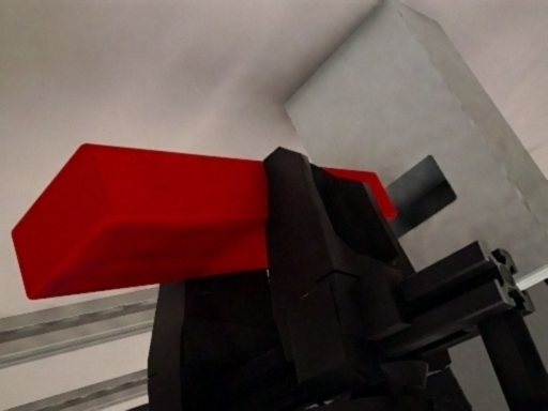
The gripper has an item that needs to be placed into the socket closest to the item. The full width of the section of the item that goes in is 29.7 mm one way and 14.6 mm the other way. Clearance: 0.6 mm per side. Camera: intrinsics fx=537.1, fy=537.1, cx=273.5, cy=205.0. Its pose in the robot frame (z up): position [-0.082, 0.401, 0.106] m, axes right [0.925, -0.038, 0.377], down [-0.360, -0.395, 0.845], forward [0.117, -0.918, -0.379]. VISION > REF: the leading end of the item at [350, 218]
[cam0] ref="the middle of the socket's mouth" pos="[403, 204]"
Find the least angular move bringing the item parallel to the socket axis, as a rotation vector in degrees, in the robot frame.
[-1, -1, 3]

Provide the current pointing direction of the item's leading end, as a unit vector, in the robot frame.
[0.68, -0.73, -0.04]

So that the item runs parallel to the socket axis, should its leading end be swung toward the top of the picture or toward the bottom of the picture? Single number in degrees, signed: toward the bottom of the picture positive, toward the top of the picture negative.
0

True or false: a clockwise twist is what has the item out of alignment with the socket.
True

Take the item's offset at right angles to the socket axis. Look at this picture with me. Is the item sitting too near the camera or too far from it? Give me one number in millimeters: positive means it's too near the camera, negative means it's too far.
-8.9 mm

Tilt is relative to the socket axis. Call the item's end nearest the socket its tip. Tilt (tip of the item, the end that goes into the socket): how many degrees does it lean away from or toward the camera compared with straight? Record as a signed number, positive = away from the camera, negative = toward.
4°

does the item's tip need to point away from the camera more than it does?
no

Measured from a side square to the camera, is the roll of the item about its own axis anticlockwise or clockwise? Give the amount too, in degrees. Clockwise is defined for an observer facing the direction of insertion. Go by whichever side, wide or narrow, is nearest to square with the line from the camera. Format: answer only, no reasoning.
anticlockwise, 29 degrees

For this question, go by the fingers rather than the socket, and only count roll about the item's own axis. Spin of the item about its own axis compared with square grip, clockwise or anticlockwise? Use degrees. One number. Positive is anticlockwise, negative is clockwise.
1

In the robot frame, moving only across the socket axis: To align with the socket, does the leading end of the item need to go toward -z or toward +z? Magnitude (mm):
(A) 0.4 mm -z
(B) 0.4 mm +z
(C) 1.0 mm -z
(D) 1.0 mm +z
D

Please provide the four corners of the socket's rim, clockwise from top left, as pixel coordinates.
[356, 209], [430, 153], [458, 198], [378, 251]

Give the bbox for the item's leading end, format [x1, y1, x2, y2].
[306, 171, 400, 263]

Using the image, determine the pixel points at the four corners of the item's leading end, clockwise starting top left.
[306, 221], [377, 171], [400, 215], [325, 263]

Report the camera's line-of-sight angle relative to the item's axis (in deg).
32 degrees

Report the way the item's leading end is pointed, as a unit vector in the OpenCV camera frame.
[0.64, 0.01, 0.77]

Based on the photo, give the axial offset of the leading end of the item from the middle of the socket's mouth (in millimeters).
15.0 mm

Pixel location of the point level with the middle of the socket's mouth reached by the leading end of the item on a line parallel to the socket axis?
[378, 218]

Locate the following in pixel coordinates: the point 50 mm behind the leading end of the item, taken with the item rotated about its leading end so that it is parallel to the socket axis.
[221, 219]
